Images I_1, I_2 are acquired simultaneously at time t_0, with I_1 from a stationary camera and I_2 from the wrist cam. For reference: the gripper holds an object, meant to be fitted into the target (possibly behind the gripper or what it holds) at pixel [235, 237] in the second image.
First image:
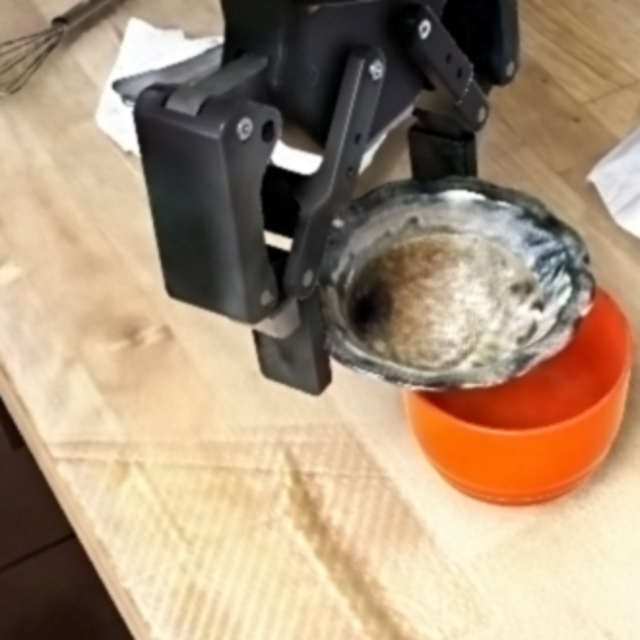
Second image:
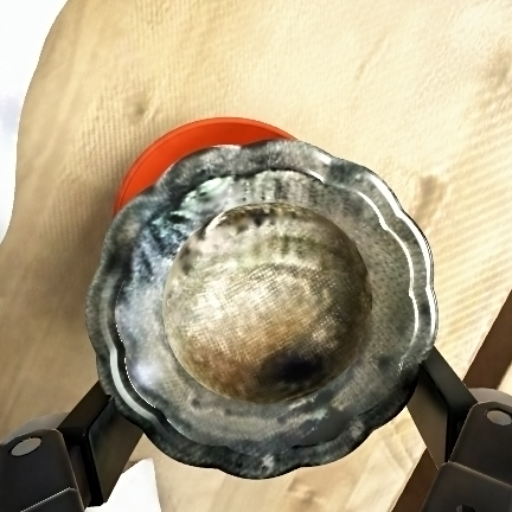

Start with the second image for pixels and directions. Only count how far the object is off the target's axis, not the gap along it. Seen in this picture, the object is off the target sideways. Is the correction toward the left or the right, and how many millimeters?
Toward the left, 11 mm
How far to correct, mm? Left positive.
11 mm
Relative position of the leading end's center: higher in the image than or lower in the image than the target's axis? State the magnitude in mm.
lower, 18 mm
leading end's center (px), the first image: (447, 340)
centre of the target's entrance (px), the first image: (515, 342)
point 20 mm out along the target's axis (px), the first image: (515, 297)
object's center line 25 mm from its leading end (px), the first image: (446, 282)
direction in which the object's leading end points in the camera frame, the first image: [-0.03, 0.63, 0.78]
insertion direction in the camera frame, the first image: [-0.01, 0.62, 0.79]
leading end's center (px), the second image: (269, 292)
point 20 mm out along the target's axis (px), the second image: (231, 245)
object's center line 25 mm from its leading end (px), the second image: (271, 314)
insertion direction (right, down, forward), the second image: [-0.16, -0.16, 0.98]
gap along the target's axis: 1 mm
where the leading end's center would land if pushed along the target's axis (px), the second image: (269, 291)
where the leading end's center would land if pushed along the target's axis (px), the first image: (447, 341)
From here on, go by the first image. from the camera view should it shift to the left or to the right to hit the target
to the right
